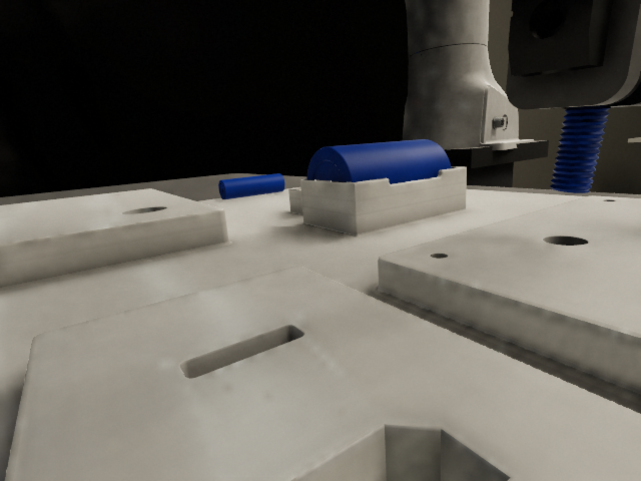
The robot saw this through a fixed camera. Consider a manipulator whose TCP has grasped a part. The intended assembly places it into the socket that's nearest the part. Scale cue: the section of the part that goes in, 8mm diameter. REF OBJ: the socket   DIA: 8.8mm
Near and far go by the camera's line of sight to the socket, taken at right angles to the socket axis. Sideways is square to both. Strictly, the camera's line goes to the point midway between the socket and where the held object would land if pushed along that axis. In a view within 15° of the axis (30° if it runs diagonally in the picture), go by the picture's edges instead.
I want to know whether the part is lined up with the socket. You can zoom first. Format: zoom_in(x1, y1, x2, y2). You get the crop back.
zoom_in(421, 80, 641, 300)
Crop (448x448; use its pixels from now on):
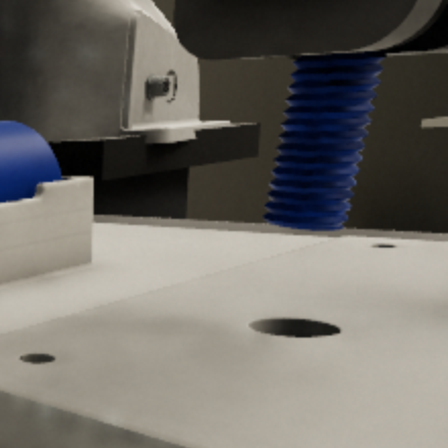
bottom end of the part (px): (302,223)
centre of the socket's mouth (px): (293,326)
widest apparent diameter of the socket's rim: 91 px
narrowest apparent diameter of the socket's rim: 18 px
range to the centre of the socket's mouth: 10.6 cm
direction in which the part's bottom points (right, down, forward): [0.01, 0.94, 0.34]
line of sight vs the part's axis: 80 degrees
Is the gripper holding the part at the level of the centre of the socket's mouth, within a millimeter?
no
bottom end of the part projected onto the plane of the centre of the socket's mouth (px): (293,326)
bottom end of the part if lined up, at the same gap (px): (302,223)
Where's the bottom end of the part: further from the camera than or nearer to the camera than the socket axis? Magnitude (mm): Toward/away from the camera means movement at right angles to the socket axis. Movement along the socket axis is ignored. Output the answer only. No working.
0 mm
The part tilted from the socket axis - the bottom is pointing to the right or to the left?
left
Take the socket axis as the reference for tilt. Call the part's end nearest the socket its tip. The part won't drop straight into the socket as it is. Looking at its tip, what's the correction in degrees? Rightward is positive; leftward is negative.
+6°
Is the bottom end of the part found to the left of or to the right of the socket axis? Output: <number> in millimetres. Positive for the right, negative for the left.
0
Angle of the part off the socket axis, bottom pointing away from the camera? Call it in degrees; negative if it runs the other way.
+3
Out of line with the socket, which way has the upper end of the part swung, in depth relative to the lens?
Toward the lens
